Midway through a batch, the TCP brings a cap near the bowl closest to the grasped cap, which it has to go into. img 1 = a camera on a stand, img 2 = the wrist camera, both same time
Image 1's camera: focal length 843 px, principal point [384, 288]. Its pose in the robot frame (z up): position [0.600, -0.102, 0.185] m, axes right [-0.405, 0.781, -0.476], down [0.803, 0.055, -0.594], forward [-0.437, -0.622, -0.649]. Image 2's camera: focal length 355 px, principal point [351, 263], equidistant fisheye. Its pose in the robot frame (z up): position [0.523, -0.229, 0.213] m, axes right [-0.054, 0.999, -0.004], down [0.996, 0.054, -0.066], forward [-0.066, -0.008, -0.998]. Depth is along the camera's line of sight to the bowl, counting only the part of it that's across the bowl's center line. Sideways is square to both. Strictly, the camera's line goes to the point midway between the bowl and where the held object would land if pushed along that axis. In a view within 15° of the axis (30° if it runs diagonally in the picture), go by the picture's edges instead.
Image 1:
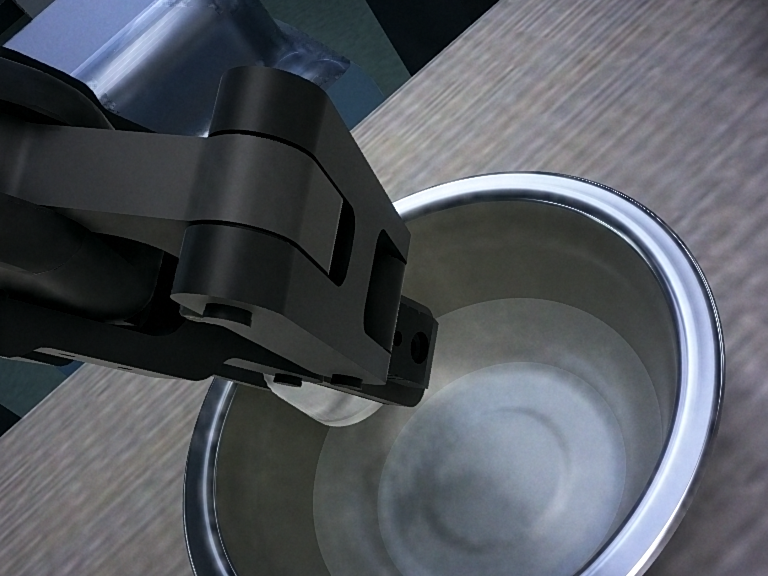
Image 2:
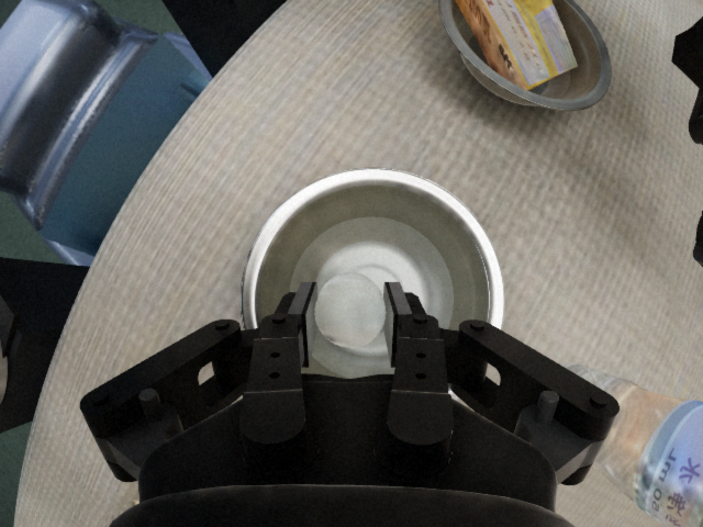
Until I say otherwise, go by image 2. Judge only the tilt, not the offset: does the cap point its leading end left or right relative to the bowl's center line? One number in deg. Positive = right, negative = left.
+1
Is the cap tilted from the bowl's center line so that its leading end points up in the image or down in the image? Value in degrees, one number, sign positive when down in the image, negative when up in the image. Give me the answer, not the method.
-10
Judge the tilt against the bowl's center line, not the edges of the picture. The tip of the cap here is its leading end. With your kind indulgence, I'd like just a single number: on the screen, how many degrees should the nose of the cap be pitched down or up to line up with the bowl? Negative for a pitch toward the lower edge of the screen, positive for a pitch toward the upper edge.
-10°
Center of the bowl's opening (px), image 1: [416, 386]
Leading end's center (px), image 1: [351, 363]
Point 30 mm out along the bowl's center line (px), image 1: [351, 312]
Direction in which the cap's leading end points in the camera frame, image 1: [0.54, 0.44, 0.71]
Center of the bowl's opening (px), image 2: [375, 302]
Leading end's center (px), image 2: [350, 305]
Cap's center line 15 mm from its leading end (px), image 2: [349, 313]
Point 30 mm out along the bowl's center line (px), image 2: [380, 305]
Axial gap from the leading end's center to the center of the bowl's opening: 10 mm
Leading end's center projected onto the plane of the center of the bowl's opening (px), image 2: [350, 304]
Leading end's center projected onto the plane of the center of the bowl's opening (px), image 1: [373, 386]
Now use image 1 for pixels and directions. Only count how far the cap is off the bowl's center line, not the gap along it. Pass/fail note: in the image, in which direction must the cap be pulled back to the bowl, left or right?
Right
